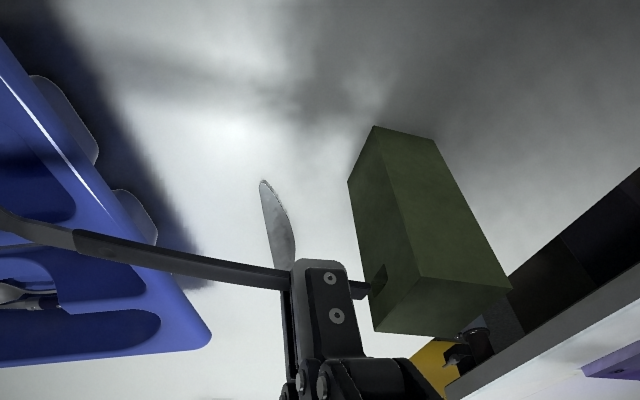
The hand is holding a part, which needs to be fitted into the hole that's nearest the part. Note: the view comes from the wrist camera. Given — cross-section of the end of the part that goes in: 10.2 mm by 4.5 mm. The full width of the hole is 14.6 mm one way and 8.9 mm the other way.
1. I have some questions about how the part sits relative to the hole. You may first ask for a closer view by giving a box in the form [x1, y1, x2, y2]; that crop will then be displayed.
[340, 240, 440, 340]
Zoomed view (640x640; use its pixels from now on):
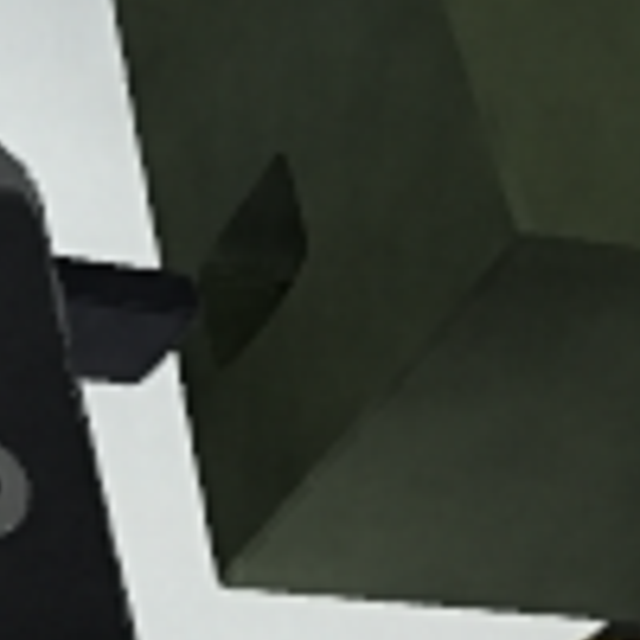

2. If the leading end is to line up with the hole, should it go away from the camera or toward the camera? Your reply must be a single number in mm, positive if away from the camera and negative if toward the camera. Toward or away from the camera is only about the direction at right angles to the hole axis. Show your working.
Leading end at [177, 335], hole at [251, 265]
Gap along the axis ≈ 2.3 mm
Pushed straight in, it lands at [210, 339]
Its miss has a component of 35.3 px away from the camera
Scale that way ≈ 6.6 px/mm
Offset = 35.3 / 6.6 = 5.3 mm
So: -5.3

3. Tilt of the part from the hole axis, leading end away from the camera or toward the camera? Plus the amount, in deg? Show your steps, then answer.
If it were straight, the part would be seen about 66° from end-on
It's seen about 67° from end-on
Its rear end leans 67 - 66 = 1° away from the camera, so its leading end points toward the camera
So: toward, 1°

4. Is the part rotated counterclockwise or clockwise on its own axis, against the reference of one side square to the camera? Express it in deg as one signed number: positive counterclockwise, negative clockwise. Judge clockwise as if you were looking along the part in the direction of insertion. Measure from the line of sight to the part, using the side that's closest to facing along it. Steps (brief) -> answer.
Across its leading end, its midline runs from [175, 311] to [180, 361]
Square to the camera, that would run from [181, 307] to [173, 364]
So it's rolled about 34° counterclockwise
So: +34

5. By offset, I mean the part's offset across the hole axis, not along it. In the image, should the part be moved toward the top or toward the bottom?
Top
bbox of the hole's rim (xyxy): [200, 153, 306, 368]
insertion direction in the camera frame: [0.95, 0.17, 0.24]
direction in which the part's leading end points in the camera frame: [0.95, 0.23, 0.21]
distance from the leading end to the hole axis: 7.3 mm
